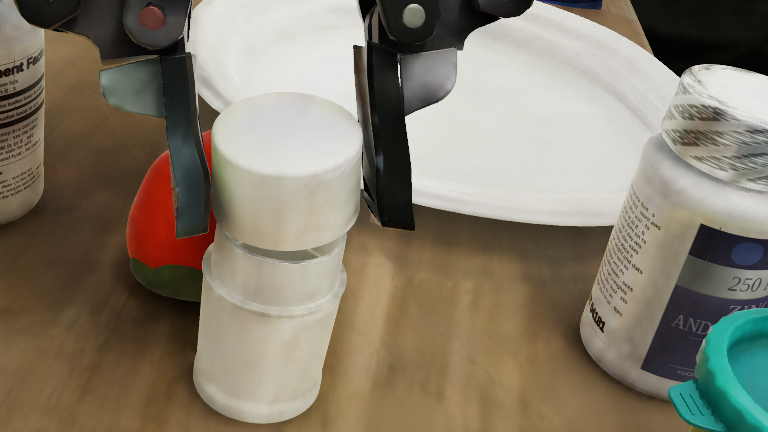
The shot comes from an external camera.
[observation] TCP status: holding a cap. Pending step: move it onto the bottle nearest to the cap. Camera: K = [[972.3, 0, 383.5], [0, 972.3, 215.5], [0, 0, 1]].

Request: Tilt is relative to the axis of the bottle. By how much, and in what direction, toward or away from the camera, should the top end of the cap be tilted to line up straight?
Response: 6.2° away from the camera
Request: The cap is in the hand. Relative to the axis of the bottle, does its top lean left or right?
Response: Left
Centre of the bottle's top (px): [282, 224]
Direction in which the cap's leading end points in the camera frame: [-0.07, 0.79, 0.61]
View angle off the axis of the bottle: 57.6 deg
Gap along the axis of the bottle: 5.3 mm
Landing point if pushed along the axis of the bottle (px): [283, 223]
